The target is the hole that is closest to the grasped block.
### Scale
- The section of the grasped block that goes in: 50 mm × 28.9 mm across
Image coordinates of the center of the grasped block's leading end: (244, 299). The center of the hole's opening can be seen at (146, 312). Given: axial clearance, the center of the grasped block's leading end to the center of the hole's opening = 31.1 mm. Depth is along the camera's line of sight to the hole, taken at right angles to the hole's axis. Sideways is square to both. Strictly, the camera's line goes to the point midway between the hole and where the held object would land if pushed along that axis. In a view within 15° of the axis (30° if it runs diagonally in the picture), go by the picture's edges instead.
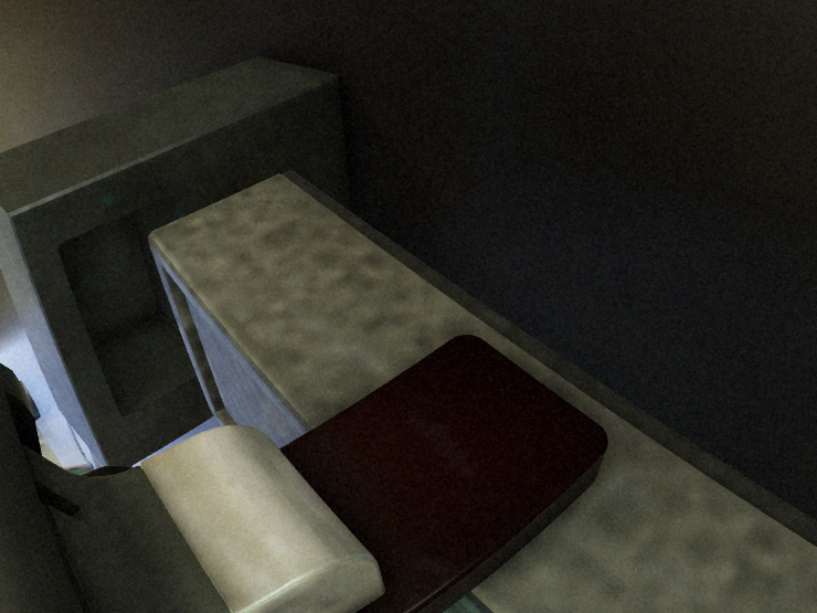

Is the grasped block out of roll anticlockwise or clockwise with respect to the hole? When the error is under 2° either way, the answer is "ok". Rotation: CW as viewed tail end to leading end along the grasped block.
anticlockwise
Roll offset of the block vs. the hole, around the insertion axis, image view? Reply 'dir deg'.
ccw 4
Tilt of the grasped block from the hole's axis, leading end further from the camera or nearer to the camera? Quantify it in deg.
further, 1°
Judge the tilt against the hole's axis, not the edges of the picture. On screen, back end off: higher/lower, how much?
Lower, 10°
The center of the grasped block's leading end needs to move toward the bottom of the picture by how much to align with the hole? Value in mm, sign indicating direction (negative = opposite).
14.5
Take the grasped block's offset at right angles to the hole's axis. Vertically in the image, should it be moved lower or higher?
Lower
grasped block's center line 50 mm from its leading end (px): (417, 474)
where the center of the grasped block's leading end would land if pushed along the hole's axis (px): (159, 242)
